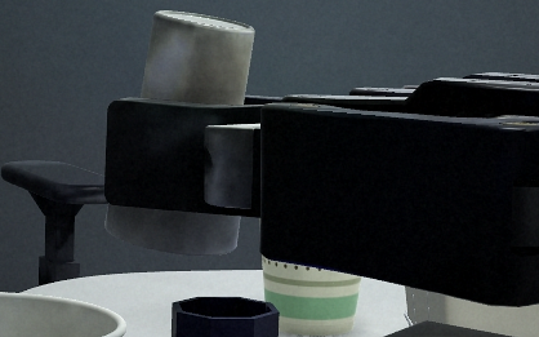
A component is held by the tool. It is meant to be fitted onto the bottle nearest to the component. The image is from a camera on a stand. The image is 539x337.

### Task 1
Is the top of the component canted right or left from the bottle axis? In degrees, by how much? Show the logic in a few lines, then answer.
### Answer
Leading end at x=170, y=236
30 mm back along its center line: x=192, y=100
If it were straight, that would be at x=174, y=97
The difference has a component of 17.6 px right
At about 4.74 px/mm, that's 17.6 / 4.74 = 3.7 mm
Its top leans asin(3.7 / 30) = 7° that way, so its leading end points left
Answer: right, 7°

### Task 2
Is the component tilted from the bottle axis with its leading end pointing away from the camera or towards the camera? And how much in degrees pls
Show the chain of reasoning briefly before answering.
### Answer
If it were straight, the component would be seen about 80° from end-on
It's seen about 76° from end-on
Its top leans 80 - 76 = 4° towards the camera, so its leading end points away from the camera
Answer: away, 4°

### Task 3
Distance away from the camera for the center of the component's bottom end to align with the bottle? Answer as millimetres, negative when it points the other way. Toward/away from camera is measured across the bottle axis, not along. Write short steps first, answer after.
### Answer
Leading end at x=170, y=236, bottle at x=225, y=307
Gap along the axis ≈ 13.5 mm
Pushed straight on, it lands at x=168, y=298
Its miss has a component of 7.4 px away from the camera
Scale that way ≈ 0.99 px/mm
Offset = 7.4 / 0.99 = 7.5 mm
Answer: -7.5
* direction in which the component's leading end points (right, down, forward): [-0.16, 0.96, 0.24]
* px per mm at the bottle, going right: 4.7
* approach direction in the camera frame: [-0.04, 0.99, 0.16]
